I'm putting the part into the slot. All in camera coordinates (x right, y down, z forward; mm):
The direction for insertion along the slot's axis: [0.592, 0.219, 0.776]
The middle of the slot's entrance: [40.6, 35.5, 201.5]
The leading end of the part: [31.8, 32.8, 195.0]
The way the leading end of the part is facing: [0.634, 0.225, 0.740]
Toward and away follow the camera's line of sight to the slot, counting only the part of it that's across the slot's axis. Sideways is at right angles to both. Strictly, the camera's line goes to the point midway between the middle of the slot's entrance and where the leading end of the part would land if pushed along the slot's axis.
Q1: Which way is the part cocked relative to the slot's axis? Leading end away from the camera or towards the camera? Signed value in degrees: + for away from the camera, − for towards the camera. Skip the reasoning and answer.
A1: -3
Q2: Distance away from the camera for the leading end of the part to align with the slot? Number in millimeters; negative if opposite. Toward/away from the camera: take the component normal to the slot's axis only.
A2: -3.1
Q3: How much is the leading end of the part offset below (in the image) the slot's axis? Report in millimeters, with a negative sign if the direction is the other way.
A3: -0.1
